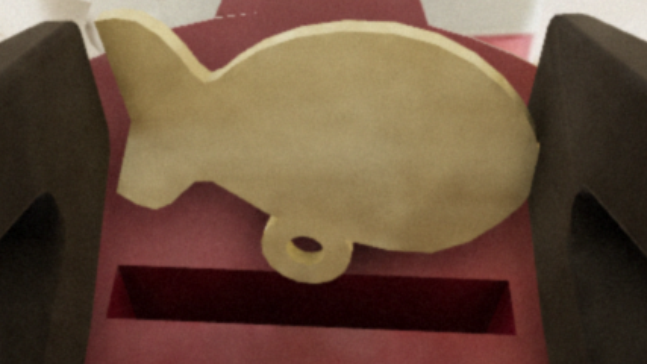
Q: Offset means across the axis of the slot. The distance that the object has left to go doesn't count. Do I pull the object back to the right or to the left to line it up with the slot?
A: right
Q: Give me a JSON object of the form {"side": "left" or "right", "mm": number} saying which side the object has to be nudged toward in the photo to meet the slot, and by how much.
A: {"side": "right", "mm": 0.6}
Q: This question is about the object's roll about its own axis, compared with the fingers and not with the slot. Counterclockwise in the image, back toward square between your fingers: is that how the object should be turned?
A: Yes
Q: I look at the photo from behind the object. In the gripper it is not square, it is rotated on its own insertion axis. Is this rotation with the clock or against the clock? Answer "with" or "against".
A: with
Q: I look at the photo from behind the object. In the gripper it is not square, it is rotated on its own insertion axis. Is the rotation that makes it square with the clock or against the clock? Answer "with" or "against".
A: against
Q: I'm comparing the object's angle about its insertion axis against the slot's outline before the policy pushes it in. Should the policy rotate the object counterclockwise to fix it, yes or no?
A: Yes.
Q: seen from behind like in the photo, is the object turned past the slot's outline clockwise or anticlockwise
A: clockwise
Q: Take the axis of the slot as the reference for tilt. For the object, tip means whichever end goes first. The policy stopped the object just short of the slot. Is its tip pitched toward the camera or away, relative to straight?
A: Its tip is pitched toward the camera.
